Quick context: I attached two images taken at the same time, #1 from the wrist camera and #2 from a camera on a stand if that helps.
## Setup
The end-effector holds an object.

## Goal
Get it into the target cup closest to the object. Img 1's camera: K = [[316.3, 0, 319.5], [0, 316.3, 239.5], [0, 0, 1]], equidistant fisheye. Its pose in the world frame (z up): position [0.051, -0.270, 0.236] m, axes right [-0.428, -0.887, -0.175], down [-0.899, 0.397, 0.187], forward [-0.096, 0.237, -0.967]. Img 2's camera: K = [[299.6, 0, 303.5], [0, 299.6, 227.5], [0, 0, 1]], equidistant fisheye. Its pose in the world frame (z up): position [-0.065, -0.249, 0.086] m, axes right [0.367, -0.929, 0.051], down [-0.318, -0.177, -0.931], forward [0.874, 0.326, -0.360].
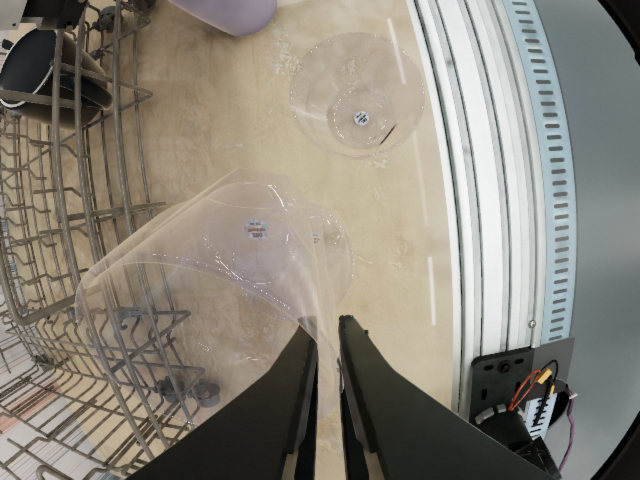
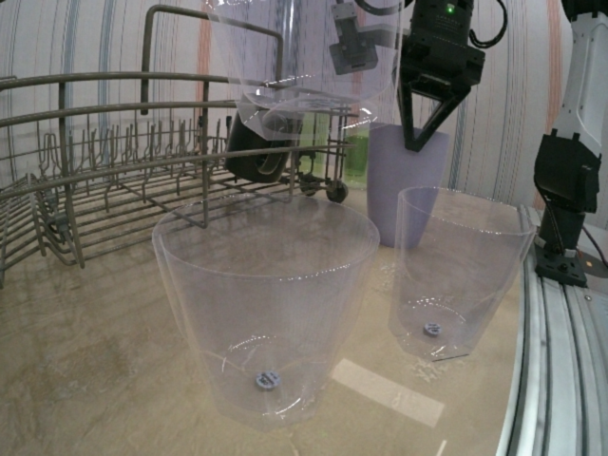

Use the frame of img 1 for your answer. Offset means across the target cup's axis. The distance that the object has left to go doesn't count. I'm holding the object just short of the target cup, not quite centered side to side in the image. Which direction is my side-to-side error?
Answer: Leftward.
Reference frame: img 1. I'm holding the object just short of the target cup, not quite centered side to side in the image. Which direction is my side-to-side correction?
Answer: Rightward.
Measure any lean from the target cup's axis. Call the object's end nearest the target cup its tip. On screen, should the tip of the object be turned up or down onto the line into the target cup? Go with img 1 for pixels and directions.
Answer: down
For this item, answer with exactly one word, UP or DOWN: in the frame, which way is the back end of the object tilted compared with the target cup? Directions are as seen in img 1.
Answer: DOWN
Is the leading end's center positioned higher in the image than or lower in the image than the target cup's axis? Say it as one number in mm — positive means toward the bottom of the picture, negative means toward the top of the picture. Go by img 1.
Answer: -29.6
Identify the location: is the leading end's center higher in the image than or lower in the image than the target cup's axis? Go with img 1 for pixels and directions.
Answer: Higher
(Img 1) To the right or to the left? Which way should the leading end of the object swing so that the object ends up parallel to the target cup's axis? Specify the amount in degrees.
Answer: Right, 7°
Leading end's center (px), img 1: (257, 226)
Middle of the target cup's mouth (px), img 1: (289, 263)
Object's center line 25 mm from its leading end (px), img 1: (245, 253)
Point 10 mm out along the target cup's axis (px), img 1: (284, 267)
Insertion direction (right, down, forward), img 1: [0.18, -0.19, 0.97]
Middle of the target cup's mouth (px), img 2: (265, 221)
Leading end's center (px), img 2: (320, 111)
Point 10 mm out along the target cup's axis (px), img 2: (266, 194)
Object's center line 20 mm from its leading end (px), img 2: (315, 65)
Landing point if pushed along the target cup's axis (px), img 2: (314, 205)
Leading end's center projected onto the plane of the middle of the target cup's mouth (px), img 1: (281, 217)
